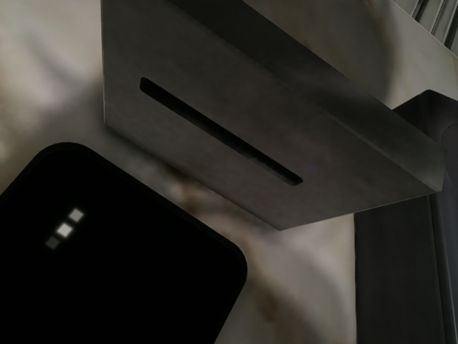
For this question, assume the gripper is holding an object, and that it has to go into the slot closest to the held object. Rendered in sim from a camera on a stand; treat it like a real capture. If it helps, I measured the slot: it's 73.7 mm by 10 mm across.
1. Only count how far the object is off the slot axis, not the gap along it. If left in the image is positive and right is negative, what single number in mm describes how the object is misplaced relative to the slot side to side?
+7 mm
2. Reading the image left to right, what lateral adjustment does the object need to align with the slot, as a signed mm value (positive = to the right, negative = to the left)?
+7 mm
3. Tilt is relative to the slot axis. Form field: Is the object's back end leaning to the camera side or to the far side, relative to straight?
The back end leans 7° to the far side.
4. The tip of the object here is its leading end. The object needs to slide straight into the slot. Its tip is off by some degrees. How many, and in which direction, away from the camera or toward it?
7 degrees, toward the camera.
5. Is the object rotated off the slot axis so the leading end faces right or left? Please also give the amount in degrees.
right, 3°
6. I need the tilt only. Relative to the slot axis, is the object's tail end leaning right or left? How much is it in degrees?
left, 3°
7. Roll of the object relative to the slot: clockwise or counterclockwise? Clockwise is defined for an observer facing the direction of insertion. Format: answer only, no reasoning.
clockwise
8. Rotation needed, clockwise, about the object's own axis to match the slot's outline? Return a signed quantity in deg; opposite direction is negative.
-3
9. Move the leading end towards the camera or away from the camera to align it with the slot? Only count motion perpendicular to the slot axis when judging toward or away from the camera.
away
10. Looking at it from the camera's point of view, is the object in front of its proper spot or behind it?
front
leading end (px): (164, 199)
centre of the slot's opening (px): (223, 135)
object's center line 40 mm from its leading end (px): (83, 320)
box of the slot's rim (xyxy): [139, 74, 305, 187]
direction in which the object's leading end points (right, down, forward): [0.50, -0.81, 0.32]
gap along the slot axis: 36 mm
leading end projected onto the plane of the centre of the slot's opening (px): (213, 117)
